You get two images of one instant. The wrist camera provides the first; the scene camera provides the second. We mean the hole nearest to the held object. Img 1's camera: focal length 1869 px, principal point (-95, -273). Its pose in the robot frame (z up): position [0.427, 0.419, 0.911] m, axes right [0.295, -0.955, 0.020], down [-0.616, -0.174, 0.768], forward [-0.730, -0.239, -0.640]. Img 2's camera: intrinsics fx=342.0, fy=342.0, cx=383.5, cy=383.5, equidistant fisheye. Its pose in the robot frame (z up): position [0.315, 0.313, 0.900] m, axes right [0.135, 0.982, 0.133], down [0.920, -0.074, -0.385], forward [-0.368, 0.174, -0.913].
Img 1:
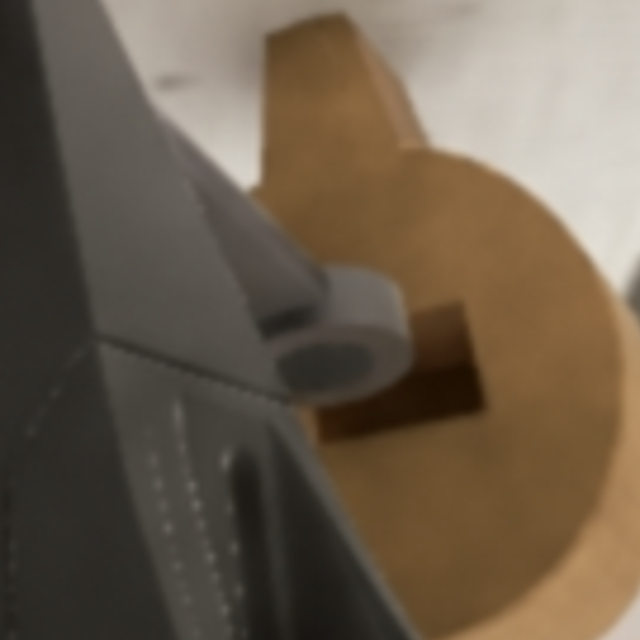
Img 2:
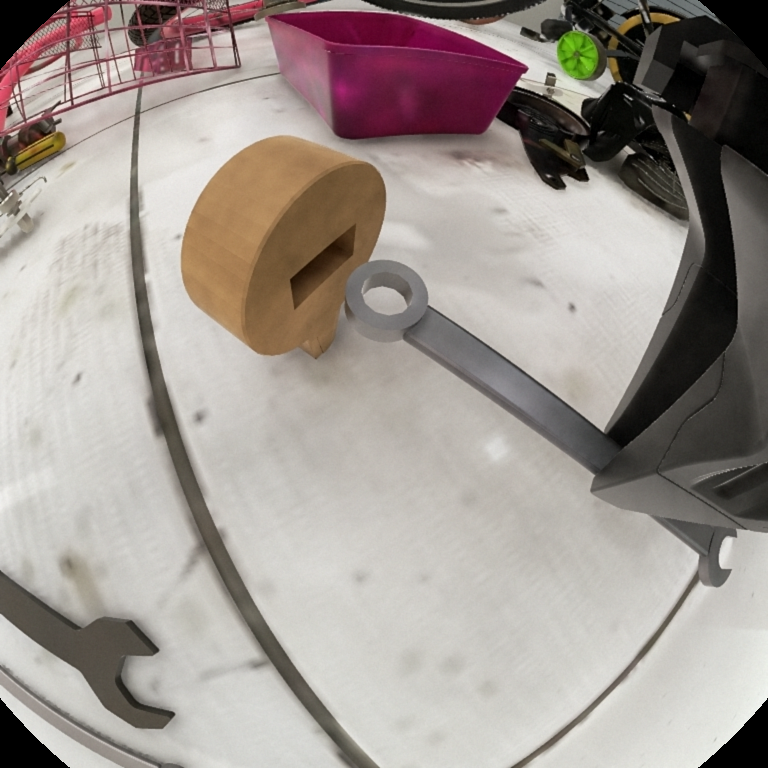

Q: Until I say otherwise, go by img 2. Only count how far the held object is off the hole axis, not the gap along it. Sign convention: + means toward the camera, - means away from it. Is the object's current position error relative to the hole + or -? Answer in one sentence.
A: The error is +.
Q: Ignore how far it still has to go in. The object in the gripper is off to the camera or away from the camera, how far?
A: To the camera, 2.5 mm.
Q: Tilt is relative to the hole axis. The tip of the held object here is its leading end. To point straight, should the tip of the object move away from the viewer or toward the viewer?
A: away
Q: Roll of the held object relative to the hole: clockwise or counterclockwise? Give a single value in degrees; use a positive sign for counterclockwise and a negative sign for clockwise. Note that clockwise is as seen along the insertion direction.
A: 4
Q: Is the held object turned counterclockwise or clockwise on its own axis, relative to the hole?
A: Counterclockwise
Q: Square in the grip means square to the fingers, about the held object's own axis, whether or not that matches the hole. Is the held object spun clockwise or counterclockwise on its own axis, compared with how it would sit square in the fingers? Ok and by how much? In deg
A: 9° counterclockwise
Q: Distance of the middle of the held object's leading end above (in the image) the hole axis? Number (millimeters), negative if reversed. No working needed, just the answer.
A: 0.3
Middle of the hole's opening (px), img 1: (366, 378)
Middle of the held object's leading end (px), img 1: (350, 371)
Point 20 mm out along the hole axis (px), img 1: (293, 313)
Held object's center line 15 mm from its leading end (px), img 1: (288, 315)
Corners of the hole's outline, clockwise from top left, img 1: (255, 349), (463, 300), (487, 410), (270, 456)
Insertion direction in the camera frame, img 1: [0.52, 0.54, 0.66]
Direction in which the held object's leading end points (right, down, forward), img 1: [0.54, 0.56, 0.62]
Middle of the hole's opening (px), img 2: (325, 265)
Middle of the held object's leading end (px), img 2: (352, 279)
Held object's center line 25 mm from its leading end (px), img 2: (449, 340)
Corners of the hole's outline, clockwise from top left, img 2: (289, 279), (356, 222), (353, 254), (294, 310)
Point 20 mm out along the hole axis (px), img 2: (396, 307)
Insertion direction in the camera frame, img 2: [-0.82, -0.56, 0.12]
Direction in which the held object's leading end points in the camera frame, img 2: [-0.83, -0.55, 0.06]
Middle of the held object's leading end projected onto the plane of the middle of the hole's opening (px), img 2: (321, 261)
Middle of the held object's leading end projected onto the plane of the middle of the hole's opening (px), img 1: (381, 397)
